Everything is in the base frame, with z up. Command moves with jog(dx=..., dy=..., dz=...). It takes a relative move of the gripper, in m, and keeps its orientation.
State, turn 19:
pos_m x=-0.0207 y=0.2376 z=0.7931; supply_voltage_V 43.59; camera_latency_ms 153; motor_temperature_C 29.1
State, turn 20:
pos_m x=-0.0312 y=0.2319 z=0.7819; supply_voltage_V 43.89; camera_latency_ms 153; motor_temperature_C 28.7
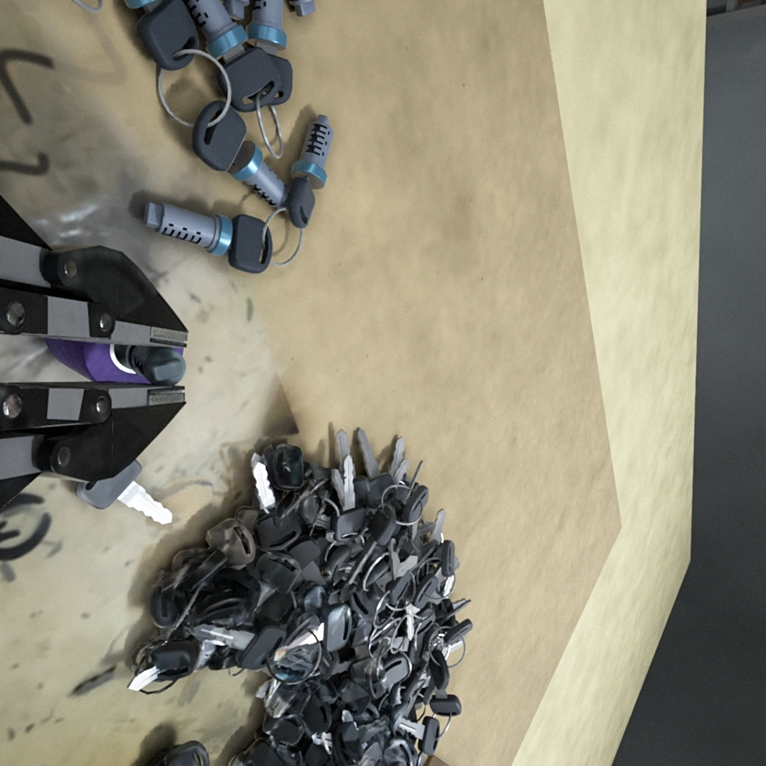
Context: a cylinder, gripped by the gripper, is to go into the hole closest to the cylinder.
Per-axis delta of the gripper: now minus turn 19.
x=-0.0105 y=-0.0057 z=-0.0112

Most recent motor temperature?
28.7 C
